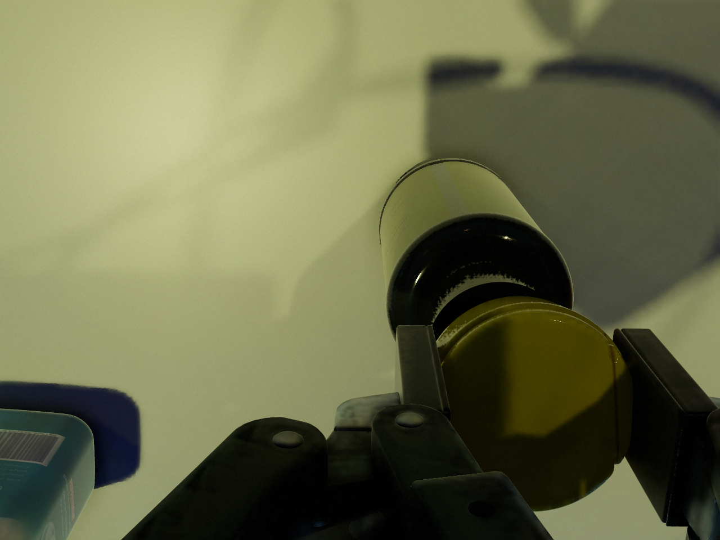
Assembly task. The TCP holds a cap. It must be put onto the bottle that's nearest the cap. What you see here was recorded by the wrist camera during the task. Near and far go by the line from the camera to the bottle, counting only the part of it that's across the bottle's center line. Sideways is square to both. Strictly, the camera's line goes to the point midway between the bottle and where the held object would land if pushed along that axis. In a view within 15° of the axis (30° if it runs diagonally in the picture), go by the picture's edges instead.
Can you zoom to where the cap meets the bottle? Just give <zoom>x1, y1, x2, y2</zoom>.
<zoom>410, 170, 700, 460</zoom>
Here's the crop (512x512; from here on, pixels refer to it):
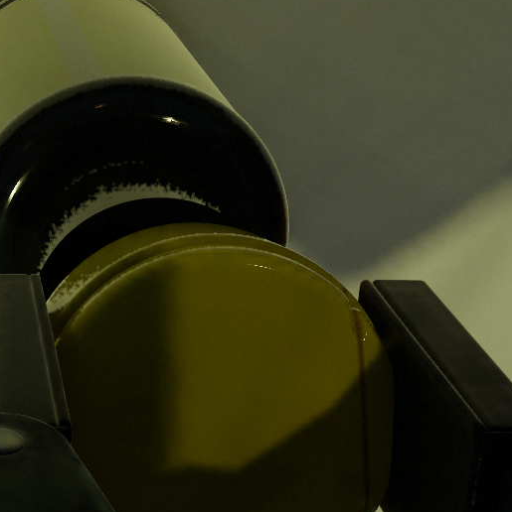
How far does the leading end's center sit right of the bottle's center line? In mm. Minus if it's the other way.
1
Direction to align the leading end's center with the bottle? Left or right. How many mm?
Left, 1 mm
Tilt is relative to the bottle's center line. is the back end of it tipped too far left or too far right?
right
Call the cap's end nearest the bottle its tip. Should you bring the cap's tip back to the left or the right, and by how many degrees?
The right, 5°
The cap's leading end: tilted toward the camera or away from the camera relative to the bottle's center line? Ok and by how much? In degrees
Away, 11 degrees
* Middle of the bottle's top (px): (152, 312)
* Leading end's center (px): (188, 389)
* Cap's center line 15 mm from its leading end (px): (217, 425)
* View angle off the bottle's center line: 26 degrees
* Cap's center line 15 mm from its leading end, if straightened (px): (214, 453)
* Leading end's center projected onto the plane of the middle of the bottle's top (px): (156, 309)
